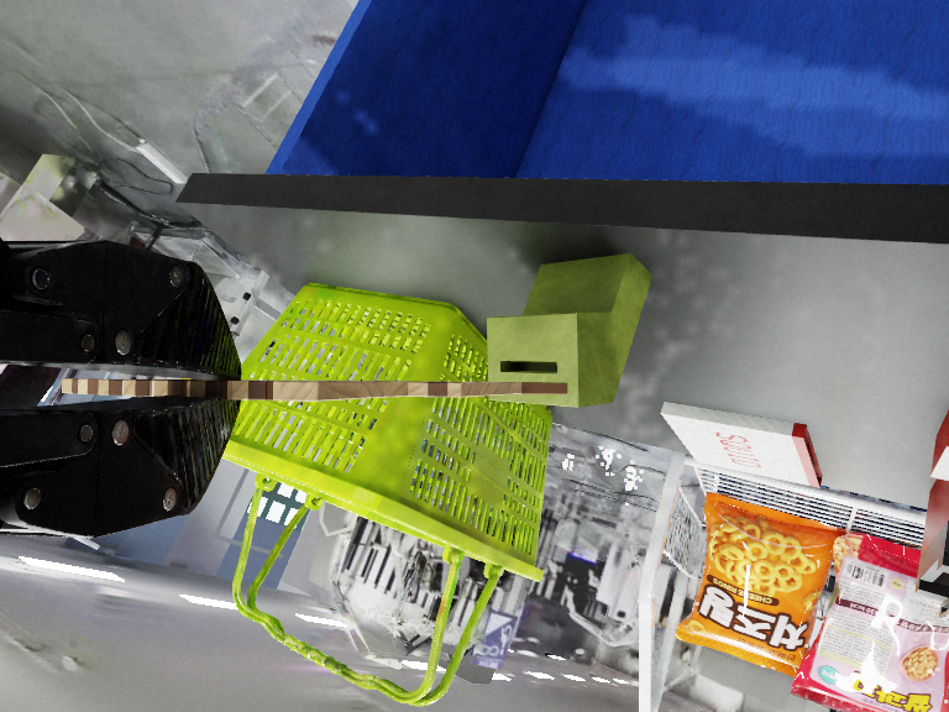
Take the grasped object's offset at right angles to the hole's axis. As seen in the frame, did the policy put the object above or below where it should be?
Below

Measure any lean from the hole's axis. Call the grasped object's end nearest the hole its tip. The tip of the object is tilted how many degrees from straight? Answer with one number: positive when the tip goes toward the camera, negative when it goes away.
-16°

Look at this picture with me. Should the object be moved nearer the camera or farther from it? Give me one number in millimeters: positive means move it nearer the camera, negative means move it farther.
-2 mm

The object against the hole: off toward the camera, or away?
toward the camera

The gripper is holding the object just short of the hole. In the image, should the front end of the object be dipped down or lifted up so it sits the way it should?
up
